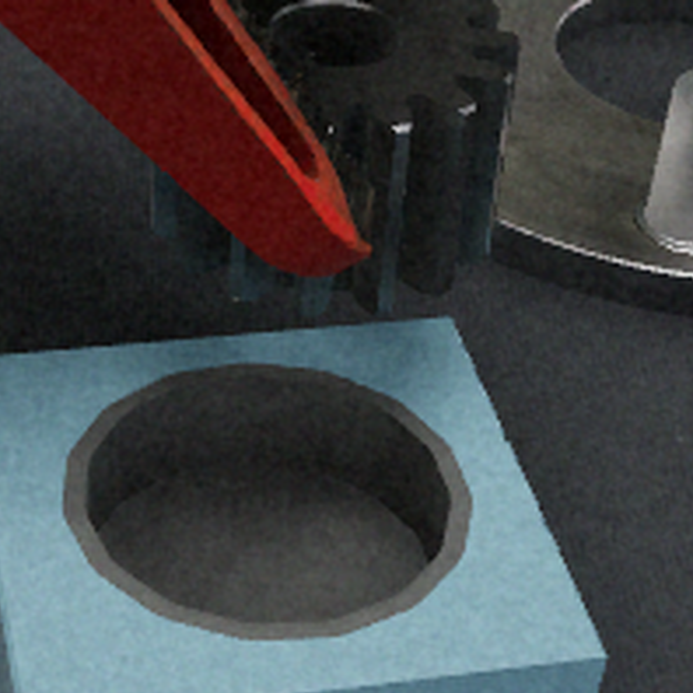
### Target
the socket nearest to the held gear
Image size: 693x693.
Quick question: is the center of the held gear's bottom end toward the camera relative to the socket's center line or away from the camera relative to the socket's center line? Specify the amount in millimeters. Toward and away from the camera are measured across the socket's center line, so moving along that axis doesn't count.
Away, 23.0 mm
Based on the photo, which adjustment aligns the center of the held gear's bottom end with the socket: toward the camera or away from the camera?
Toward
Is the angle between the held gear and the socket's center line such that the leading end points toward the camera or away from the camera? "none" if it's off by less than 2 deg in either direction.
none
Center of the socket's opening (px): (267, 492)
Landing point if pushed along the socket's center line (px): (305, 377)
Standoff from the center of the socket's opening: 25.5 mm
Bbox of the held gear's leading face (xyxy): [150, 124, 492, 318]
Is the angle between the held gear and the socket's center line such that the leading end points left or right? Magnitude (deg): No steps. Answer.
Right, 1 deg
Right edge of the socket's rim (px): (451, 509)
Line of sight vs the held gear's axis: 56 deg
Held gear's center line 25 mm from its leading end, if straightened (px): (339, 34)
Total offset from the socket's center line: 23.3 mm
